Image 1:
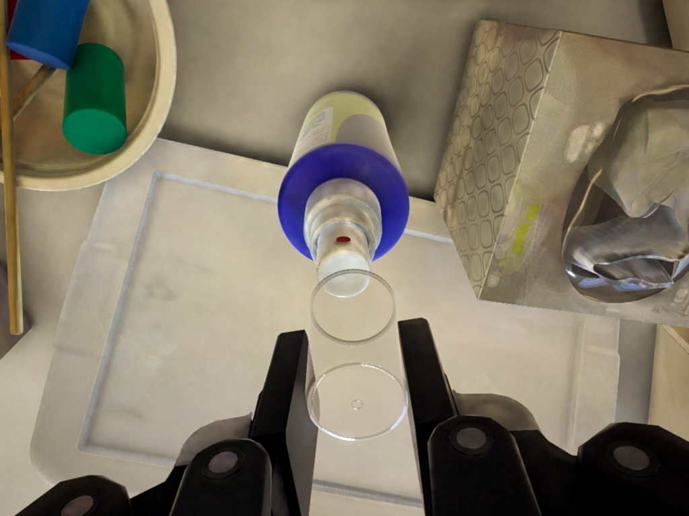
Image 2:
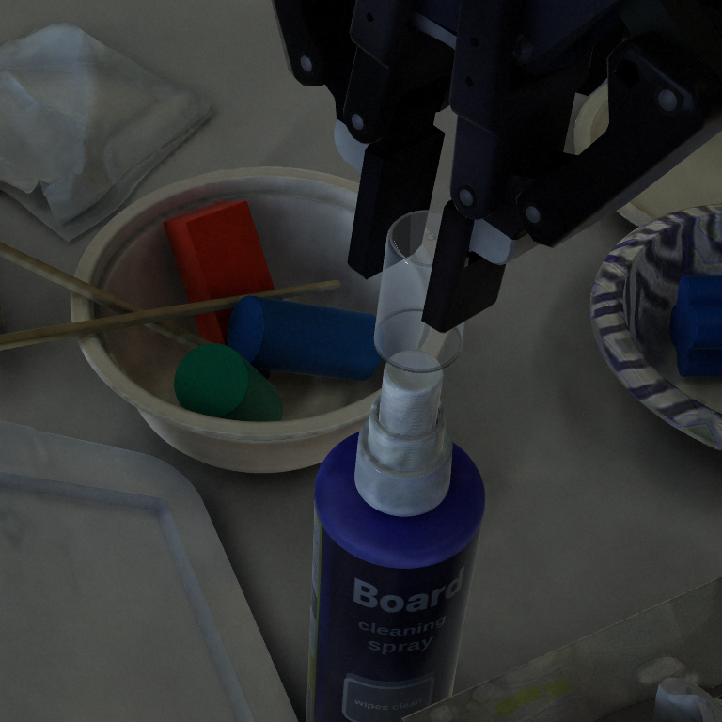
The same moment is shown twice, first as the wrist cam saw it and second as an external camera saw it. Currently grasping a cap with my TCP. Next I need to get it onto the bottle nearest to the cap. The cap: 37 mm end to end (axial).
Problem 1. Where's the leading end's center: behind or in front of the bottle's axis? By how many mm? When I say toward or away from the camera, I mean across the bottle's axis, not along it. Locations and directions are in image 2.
In front, 3.1 mm

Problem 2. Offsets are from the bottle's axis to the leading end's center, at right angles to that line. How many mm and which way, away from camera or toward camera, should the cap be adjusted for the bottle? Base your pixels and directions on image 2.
3.1 mm away from the camera.

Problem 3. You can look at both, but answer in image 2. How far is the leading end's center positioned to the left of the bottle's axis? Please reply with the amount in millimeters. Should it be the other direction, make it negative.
-0.3

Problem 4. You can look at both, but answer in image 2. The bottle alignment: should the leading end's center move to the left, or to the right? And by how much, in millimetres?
Left, 0.3 mm

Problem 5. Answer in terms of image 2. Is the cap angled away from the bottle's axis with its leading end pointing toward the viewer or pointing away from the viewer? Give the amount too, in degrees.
0°

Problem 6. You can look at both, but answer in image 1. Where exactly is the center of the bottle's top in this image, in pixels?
[343, 274]

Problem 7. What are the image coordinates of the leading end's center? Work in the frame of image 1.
[353, 307]

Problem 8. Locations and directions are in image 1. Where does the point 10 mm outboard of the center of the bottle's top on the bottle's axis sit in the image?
[343, 292]

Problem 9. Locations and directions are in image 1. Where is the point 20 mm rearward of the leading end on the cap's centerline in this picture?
[355, 353]

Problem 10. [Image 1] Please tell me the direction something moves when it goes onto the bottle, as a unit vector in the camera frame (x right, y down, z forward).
[0.00, -0.44, 0.90]

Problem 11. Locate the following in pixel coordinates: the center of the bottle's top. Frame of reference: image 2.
[413, 370]

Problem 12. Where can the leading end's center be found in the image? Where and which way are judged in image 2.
[418, 340]

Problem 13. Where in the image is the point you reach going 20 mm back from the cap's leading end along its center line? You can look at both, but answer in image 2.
[424, 286]

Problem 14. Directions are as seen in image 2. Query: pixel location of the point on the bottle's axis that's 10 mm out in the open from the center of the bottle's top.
[416, 344]

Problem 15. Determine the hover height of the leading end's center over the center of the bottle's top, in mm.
14.8 mm

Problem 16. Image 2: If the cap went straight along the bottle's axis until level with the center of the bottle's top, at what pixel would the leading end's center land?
[413, 378]

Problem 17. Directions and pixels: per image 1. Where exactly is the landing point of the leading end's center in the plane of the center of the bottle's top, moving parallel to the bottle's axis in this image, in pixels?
[352, 280]
